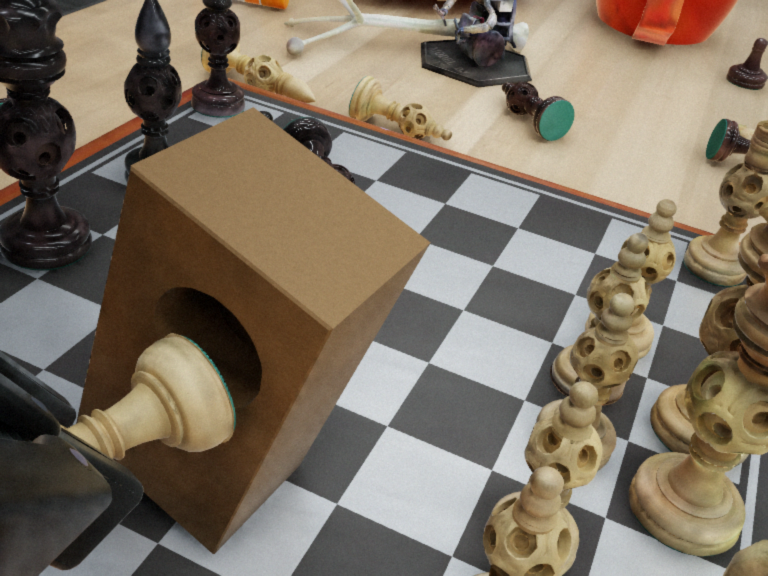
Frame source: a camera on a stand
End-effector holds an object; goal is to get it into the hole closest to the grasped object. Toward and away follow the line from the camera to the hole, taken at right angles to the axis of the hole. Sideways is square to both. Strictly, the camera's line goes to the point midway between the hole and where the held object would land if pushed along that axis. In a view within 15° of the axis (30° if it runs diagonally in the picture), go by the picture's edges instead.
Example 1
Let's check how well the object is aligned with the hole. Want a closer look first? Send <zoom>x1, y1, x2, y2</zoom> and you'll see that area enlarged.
<zoom>0, 180, 350, 530</zoom>
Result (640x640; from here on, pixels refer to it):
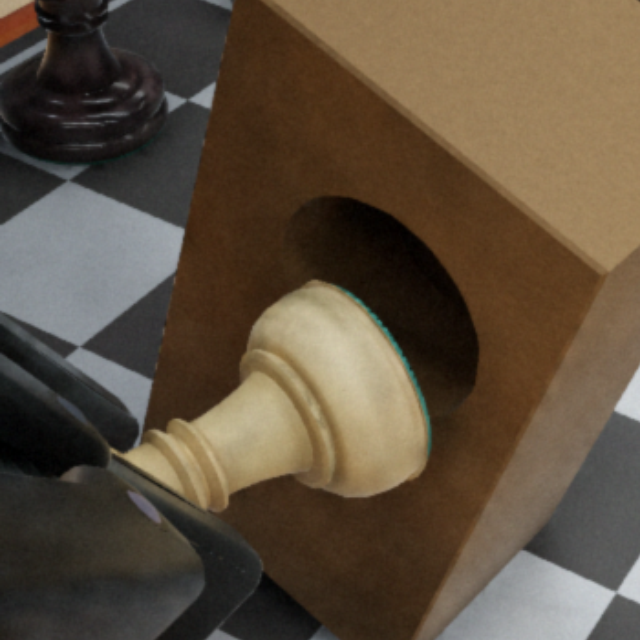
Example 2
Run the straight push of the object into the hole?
No. Tilt the object's back end 9 degrees toward the bottom of the picture and 9 degrees nearer to the camera, pivoting on its leading end. Shift the object 6.1 mm toward the top of the picture and 6.4 mm nearer to the camera. Then push it straight in.
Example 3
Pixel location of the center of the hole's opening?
(378, 309)
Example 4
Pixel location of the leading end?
(366, 378)
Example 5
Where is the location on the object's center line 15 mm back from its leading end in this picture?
(267, 432)
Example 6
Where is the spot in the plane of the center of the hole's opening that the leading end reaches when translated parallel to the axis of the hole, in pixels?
(385, 362)
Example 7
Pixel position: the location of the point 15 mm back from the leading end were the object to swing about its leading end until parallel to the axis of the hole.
(285, 443)
